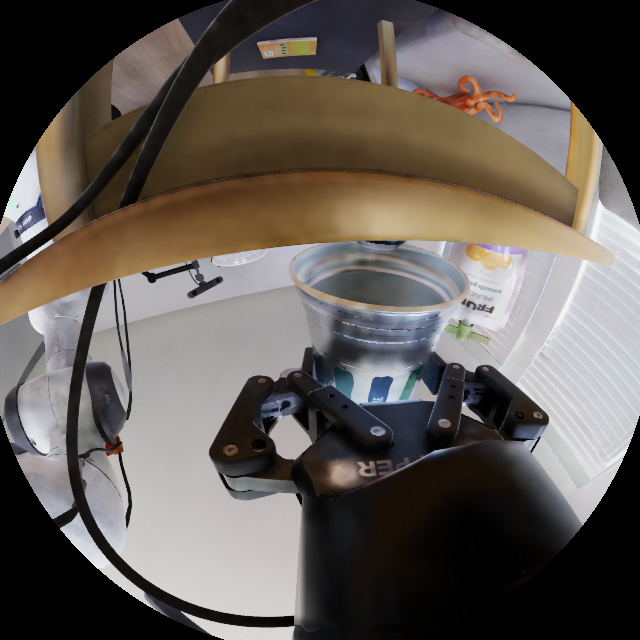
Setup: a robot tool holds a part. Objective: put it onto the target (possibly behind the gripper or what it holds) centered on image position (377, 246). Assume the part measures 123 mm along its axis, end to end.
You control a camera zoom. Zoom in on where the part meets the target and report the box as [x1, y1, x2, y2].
[240, 180, 490, 430]
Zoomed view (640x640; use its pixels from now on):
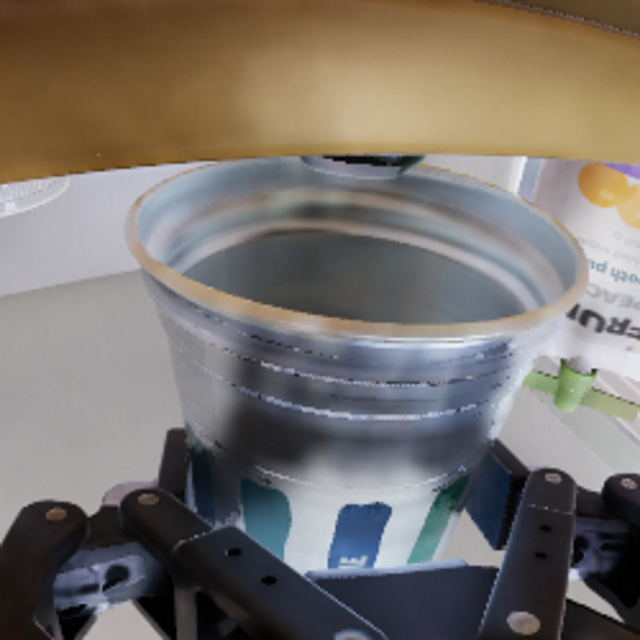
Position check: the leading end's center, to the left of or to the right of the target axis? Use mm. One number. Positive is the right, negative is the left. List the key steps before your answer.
Leading end at (360, 208), target at (350, 170)
Gap along the axis ≈ 7.2 mm
Pushed straight on, it lands at (363, 175)
Its miss has a component of 13.4 px to the right
Scale that way ≈ 4.93 px/mm
Offset = 13.4 / 4.93 = 2.7 mm
So: +2.7
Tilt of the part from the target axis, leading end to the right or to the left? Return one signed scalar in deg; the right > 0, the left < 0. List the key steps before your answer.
Leading end at (360, 208)
50 mm back along its center line: (339, 400)
If it were straight, that would be at (334, 394)
The difference has a component of 5.4 px to the right
At about 3.97 px/mm, that's 5.4 / 3.97 = 1.4 mm
Its rear end leans asin(1.4 / 50) = 2° that way, so its leading end points to the left
So: -2
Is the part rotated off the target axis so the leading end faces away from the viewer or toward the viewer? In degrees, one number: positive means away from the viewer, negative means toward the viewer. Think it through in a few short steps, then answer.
Leading end at (360, 208)
50 mm back along its center line: (339, 400)
If it were straight, that would be at (334, 394)
The difference has a component of 5.4 px toward the viewer
At about 2.57 px/mm, that's 5.4 / 2.57 = 2.1 mm
Its rear end leans asin(2.1 / 50) = 2° that way, so its leading end points away from the viewer
So: +2
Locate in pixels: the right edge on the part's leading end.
(579, 239)
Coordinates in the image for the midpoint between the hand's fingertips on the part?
(321, 443)
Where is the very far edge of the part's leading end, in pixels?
(364, 153)
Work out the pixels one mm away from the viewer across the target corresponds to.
1.5
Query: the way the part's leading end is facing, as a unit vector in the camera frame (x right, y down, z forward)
[-0.03, -0.83, -0.56]
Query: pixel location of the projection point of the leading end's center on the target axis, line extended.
(347, 203)
